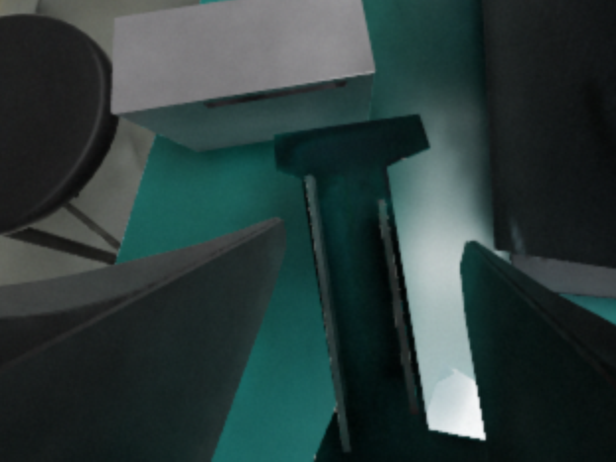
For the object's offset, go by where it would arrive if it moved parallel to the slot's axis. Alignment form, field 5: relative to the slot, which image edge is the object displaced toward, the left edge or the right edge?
Right edge

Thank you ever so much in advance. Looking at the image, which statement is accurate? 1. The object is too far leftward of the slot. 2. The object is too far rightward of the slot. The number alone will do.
2

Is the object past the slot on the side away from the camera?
No

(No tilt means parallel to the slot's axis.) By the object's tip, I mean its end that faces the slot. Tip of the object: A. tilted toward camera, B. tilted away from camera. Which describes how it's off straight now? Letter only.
B
